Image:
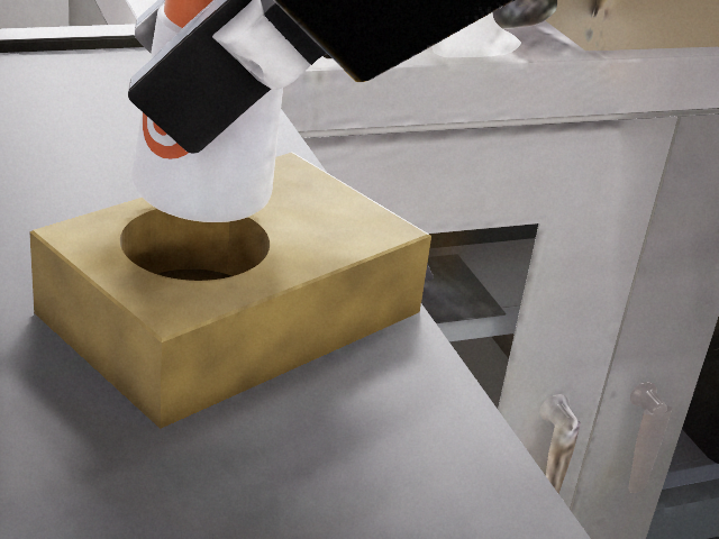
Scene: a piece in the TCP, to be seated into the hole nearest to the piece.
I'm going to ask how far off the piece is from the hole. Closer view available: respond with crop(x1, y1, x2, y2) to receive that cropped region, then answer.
crop(70, 70, 320, 320)
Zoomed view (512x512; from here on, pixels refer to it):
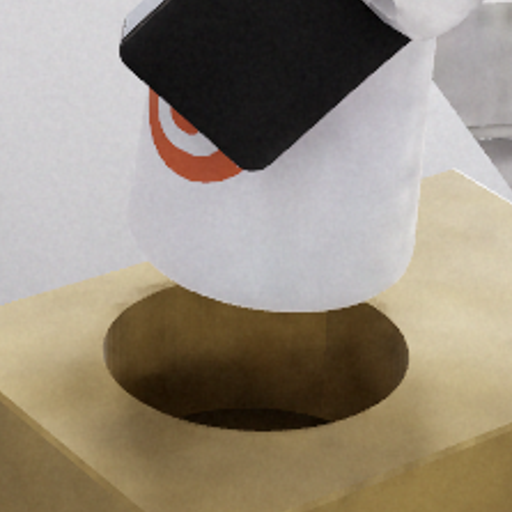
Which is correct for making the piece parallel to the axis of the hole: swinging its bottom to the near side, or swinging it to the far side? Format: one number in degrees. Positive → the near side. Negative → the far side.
1
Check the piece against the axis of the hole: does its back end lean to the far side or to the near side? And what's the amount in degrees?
1 degree to the near side
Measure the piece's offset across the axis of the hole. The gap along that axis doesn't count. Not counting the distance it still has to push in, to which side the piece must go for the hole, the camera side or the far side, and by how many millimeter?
To the camera side, 12 mm.
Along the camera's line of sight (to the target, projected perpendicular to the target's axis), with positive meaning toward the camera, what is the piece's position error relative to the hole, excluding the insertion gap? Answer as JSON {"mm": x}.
{"mm": -12}
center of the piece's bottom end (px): x=269, y=247
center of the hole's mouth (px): x=257, y=349
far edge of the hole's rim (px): x=260, y=275
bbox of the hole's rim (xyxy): [102, 275, 408, 431]
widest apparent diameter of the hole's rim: 306 px
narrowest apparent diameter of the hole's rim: 155 px
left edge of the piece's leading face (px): x=127, y=230
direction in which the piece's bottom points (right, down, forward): [-0.19, 0.83, 0.52]
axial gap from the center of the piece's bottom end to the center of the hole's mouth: 7 mm
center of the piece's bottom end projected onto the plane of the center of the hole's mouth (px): x=267, y=298
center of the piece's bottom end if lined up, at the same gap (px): x=259, y=296
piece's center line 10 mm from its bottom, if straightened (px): x=271, y=174
